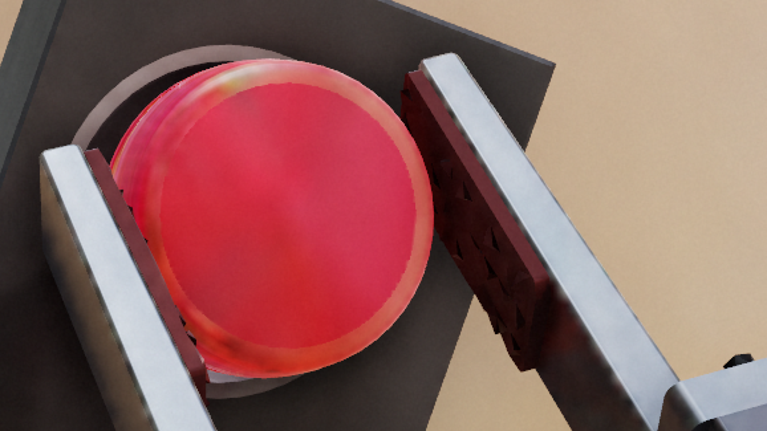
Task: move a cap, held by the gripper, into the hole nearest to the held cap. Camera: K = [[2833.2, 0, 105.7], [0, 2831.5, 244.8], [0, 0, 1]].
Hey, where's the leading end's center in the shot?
(253, 219)
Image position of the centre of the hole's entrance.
(224, 222)
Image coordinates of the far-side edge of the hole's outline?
(368, 272)
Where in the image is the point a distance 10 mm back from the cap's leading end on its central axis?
(273, 217)
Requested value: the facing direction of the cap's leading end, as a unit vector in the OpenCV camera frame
[-0.21, 0.02, 0.98]
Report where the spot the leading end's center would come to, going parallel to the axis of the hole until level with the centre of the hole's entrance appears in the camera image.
(244, 217)
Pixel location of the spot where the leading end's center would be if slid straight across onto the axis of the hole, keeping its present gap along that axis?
(232, 225)
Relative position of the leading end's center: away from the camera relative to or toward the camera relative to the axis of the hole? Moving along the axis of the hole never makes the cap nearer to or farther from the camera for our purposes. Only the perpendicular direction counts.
Away
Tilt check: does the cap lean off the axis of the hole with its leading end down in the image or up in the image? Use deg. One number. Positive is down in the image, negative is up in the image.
+7
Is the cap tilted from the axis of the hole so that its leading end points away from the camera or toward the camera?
Away
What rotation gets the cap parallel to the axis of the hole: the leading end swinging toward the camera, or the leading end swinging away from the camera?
Toward
